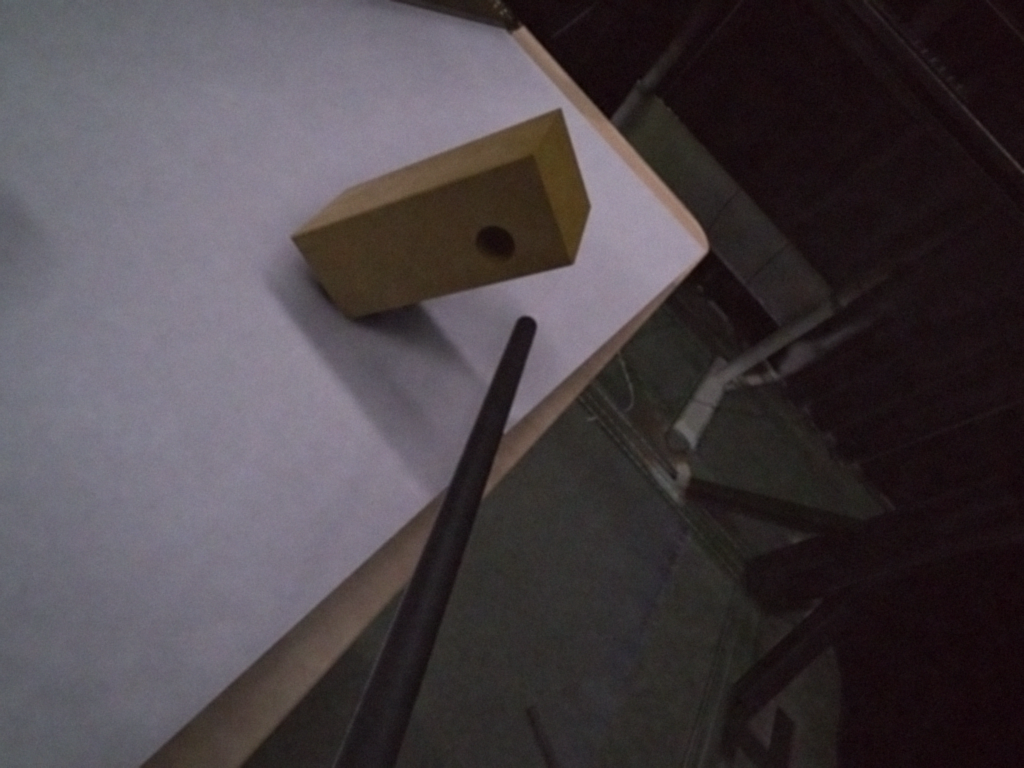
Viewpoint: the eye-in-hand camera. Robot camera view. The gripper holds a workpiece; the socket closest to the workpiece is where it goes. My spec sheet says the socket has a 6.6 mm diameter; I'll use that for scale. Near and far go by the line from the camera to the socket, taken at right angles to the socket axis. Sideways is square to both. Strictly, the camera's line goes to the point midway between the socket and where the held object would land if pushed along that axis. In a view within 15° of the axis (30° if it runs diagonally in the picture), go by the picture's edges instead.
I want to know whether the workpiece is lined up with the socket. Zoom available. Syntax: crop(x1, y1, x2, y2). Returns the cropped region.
crop(400, 180, 660, 440)
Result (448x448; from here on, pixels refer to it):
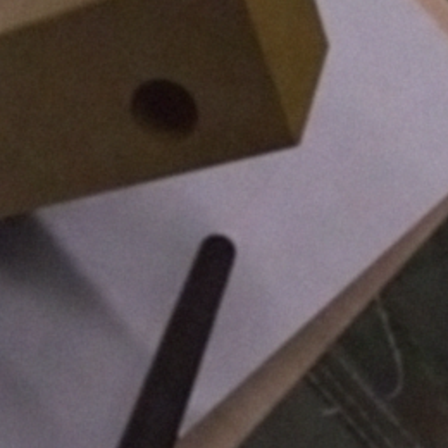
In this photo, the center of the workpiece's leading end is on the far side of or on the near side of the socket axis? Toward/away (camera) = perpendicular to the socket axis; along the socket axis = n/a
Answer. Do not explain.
far side
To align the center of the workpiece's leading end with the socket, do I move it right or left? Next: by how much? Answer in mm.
left, 10 mm
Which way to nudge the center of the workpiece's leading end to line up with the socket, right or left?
left
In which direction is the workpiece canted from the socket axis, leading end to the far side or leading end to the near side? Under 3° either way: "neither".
neither
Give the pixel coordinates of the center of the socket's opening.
[164, 111]
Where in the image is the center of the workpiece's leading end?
[219, 245]
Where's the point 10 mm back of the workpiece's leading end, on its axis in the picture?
[197, 305]
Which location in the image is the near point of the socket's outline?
[175, 82]
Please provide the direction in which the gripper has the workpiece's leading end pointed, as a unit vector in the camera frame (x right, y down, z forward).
[0.23, -0.65, 0.72]
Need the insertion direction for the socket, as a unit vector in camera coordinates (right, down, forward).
[0.24, -0.66, 0.71]
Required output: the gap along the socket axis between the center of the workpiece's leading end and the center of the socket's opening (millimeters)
2 mm
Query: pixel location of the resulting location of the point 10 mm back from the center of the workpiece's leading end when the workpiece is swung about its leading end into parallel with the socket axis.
[196, 306]
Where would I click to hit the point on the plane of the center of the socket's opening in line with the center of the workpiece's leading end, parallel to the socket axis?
[223, 236]
